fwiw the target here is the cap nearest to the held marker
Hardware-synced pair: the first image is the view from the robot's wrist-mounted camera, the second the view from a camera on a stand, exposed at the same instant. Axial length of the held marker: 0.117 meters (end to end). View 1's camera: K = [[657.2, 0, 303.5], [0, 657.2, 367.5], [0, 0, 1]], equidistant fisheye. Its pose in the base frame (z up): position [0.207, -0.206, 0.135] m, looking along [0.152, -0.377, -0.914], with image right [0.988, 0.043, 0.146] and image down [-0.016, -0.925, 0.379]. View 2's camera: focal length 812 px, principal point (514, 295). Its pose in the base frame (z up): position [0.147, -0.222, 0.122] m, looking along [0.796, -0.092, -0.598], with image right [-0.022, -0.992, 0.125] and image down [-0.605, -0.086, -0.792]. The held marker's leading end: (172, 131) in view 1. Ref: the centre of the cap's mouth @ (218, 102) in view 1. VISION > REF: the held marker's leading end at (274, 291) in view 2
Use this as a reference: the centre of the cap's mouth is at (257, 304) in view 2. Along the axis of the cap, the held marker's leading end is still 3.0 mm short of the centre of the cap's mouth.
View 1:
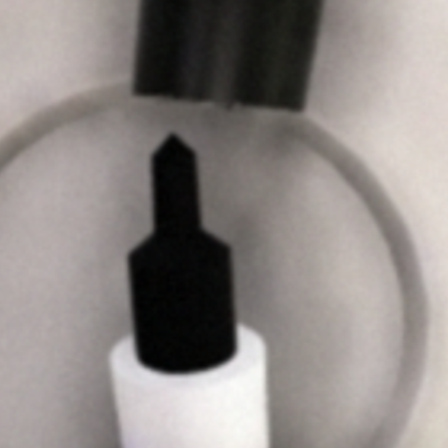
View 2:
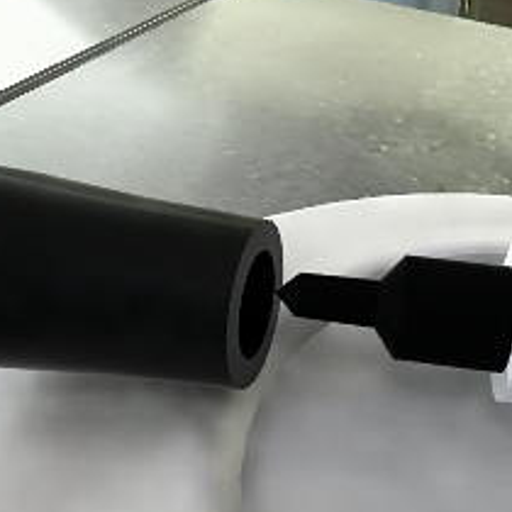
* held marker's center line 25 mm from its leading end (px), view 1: (190, 386)
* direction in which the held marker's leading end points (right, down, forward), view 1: [0.00, -0.89, -0.46]
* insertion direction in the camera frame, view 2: [-0.99, -0.15, -0.02]
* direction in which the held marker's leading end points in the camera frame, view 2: [-0.97, -0.12, -0.19]
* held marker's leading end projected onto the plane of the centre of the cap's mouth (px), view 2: (240, 286)
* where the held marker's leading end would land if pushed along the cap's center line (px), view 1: (176, 98)
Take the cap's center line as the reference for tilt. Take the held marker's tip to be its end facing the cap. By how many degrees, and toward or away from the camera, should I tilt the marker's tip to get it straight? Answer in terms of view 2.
9 degrees, away from the camera.
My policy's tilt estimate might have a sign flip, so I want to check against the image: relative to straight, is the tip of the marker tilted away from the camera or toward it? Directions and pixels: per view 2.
The tip is tilted toward the camera.
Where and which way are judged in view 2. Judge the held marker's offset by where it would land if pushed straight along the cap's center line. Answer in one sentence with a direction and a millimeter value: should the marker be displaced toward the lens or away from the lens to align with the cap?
It should be displaced 6.0 mm away from the lens.
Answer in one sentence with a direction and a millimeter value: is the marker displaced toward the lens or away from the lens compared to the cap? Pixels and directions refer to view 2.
It is displaced 6.0 mm toward the lens.
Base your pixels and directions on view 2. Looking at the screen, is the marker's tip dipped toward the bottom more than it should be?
Yes
